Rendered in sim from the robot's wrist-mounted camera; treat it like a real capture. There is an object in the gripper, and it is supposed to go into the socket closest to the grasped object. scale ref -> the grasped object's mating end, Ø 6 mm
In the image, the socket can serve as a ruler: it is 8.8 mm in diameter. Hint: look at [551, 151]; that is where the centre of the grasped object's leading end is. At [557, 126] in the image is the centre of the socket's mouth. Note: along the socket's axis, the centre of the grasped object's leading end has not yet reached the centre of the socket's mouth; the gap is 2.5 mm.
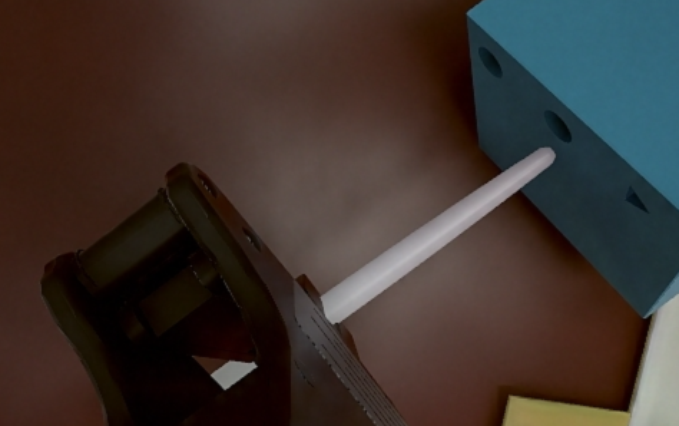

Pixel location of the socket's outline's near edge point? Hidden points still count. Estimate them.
[563, 121]
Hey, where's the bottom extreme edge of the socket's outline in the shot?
[570, 142]
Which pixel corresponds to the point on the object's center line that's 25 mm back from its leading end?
[462, 215]
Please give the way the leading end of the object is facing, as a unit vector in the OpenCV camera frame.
[0.80, -0.59, -0.11]
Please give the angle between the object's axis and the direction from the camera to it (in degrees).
77°
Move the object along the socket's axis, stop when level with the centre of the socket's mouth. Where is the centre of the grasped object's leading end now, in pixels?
[560, 145]
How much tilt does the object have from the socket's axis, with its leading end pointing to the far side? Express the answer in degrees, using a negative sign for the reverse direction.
-6
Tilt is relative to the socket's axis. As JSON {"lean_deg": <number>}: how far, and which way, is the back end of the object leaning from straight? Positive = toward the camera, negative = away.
{"lean_deg": -6}
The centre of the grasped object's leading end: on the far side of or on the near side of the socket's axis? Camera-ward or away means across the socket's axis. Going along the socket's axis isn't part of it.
far side
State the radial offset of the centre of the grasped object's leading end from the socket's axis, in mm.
7 mm
